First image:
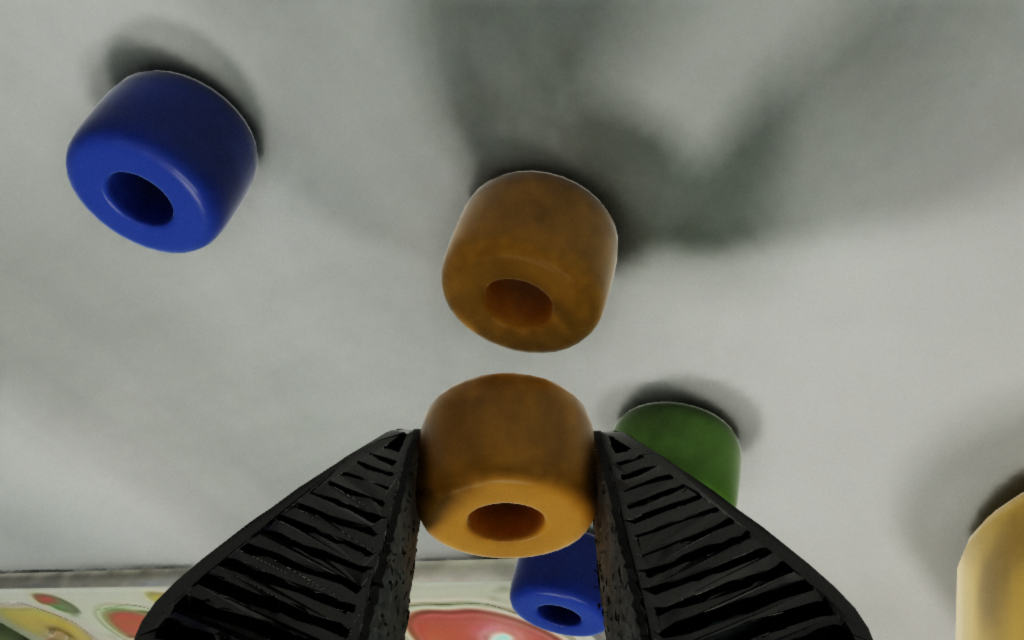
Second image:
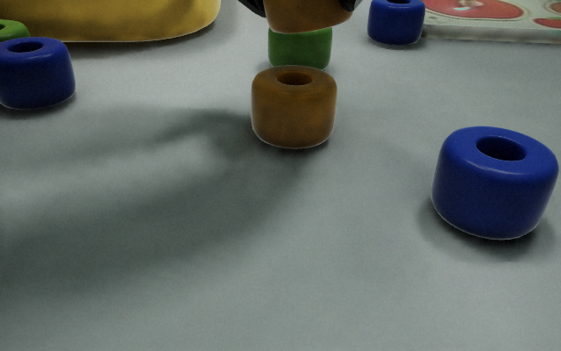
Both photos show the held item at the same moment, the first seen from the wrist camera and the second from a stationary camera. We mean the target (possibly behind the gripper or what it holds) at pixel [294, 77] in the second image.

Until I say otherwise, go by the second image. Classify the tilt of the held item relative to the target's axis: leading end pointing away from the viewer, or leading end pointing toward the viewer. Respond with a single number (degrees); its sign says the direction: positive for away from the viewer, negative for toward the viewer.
-7

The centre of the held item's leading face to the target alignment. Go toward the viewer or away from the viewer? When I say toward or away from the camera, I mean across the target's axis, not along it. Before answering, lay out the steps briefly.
The second image: leading end at [311, 25], target at [294, 77]
The first image: leading end at [507, 417], target at [517, 305]
Let g be the gap along the axis, d the offset away from the second image's camera, and s the offset to the right in the second image
s ≈ 4.5 mm
In the second image it looks 16.8 mm out along the axis: 0.93 g + 0.37 d - 0.01 s = 16.8
In the first image it looks 4.0 mm across the axis (right is positive): 0.65 d - 0.76 s = 4.0
Solving: g = 13.6 mm, d = 11.4 mm
Answer: toward

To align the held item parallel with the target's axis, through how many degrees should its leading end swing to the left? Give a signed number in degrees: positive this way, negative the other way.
12
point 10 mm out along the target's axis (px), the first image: [502, 352]
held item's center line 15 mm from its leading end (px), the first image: [506, 498]
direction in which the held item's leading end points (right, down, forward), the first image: [0.01, -0.77, 0.64]
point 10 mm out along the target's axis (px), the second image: [296, 46]
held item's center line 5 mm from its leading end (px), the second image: [309, 8]
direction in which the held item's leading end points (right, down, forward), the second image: [0.17, 0.89, 0.43]
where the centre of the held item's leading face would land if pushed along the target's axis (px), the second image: [309, 65]
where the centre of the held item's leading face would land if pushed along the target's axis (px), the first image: [526, 353]

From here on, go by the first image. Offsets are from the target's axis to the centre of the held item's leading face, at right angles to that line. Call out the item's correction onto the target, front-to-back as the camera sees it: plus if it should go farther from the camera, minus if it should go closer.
-11.6 mm

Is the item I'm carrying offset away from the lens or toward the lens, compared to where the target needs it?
It's offset away from the lens.
